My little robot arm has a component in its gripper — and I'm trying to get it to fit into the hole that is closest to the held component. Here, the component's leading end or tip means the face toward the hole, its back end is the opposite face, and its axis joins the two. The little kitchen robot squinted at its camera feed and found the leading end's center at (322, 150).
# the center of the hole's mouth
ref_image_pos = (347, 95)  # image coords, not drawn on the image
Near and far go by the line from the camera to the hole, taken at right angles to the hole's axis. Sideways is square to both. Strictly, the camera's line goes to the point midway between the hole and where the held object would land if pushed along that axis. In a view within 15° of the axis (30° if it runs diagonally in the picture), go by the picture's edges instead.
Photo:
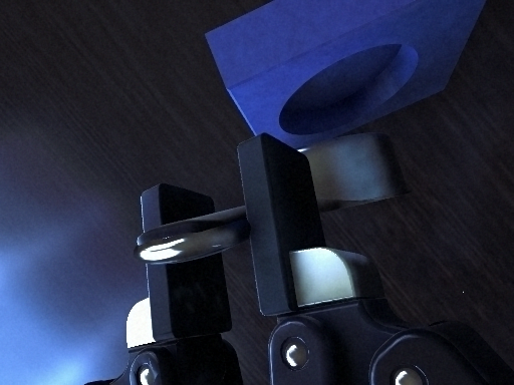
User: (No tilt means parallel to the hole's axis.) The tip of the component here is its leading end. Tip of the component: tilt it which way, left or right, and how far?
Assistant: 12° to the left
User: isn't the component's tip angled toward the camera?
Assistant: yes
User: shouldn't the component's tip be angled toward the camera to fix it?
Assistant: no
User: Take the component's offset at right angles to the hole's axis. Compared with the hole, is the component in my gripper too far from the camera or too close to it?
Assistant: It's too far from the camera.
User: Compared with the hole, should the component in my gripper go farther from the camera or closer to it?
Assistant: It should go closer to the camera.
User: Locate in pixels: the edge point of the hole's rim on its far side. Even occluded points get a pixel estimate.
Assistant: (355, 119)
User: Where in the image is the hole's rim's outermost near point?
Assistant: (336, 62)
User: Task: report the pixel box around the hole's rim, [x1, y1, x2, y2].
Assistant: [279, 44, 418, 135]
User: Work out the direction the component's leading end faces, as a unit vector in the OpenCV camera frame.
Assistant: [-0.21, -0.98, 0.07]
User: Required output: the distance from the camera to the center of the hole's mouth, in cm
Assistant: 16.6 cm
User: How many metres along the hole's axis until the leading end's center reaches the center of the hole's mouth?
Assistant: 0.0115 m
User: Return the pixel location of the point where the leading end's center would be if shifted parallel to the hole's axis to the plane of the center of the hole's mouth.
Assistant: (311, 126)
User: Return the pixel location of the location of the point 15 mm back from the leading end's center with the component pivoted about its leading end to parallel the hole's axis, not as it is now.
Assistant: (337, 182)
